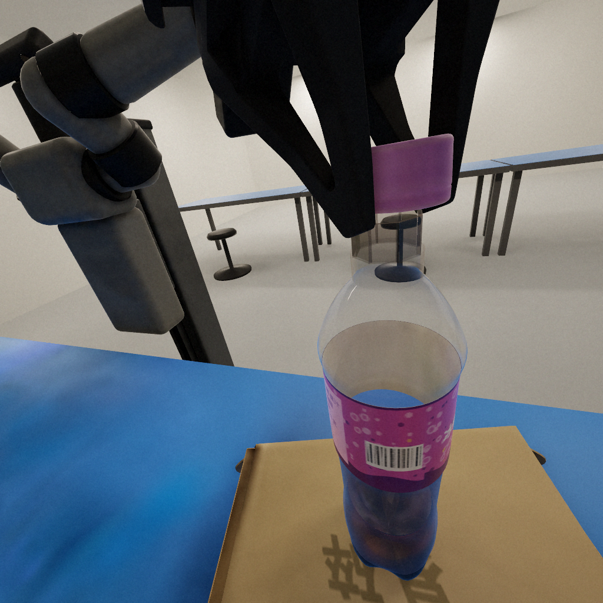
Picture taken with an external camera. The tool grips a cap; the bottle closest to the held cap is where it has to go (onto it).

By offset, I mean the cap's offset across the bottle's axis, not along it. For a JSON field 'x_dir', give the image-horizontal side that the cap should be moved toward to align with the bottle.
left
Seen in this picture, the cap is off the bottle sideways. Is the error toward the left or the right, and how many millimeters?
Toward the right, 4 mm
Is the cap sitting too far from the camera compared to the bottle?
No
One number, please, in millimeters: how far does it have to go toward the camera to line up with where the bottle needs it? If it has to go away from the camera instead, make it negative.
-4 mm
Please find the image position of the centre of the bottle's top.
(385, 215)
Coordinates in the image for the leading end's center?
(396, 203)
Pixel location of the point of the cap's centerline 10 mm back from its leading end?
(397, 168)
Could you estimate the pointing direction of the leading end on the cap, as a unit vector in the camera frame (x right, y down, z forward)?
[0.15, 0.87, 0.46]
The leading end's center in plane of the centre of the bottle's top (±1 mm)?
No
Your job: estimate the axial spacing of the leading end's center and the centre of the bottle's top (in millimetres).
4 mm
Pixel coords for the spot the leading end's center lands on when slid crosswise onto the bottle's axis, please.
(385, 202)
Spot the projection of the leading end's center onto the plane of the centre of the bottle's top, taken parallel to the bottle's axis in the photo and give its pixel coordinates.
(396, 216)
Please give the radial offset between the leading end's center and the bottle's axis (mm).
5 mm
